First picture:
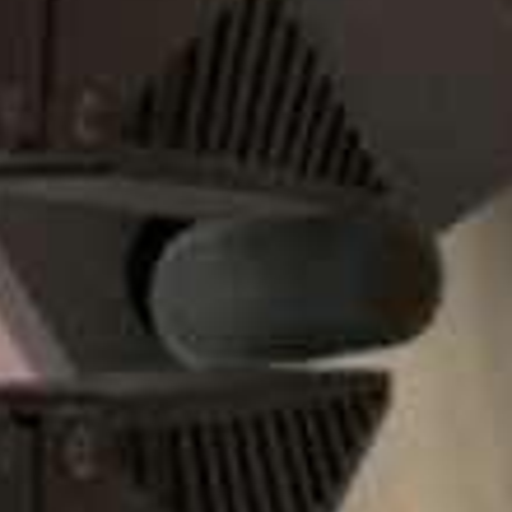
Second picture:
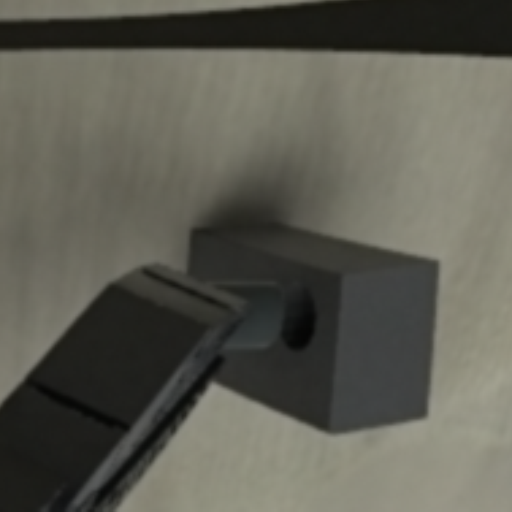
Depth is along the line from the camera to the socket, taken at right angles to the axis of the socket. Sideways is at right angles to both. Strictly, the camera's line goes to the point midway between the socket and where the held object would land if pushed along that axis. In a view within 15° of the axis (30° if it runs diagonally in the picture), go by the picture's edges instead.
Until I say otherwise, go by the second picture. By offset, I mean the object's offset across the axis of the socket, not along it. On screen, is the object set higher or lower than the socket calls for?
higher

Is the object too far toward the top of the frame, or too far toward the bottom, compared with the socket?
Too far toward the top

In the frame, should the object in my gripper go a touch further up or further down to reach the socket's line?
down

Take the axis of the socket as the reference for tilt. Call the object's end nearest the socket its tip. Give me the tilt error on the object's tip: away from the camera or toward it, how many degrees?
Toward the camera, 9°

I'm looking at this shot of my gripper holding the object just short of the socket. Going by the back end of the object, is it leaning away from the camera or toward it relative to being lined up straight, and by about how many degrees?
Away from the camera, 9°

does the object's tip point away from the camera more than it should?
no

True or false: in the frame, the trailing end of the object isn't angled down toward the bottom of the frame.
True

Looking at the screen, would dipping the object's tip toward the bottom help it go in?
No

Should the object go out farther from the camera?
Yes

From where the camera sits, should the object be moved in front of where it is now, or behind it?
behind
